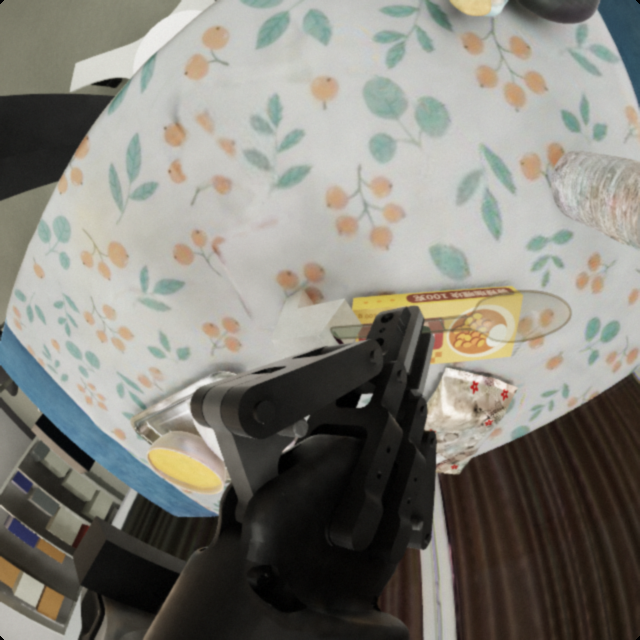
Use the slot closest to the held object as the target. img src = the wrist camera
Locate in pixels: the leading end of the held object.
(331, 333)
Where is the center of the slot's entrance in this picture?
(338, 340)
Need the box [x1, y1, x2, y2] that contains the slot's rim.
[333, 333, 344, 347]
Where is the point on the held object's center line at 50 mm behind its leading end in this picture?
(402, 327)
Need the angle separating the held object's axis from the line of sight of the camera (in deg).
46°
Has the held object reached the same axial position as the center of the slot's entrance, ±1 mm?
Yes
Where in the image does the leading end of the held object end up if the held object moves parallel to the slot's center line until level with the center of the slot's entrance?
(331, 333)
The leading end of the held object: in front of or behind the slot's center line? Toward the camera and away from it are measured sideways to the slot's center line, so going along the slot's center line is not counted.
In front
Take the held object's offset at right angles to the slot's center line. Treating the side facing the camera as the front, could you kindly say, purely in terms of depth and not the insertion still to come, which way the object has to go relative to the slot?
Toward the back
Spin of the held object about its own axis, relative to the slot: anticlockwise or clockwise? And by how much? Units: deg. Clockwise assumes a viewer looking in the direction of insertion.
Anticlockwise, 3°
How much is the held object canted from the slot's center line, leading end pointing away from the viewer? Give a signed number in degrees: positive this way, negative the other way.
-1
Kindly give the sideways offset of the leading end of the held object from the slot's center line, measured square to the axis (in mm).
7.5 mm
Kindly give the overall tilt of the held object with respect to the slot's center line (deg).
1°
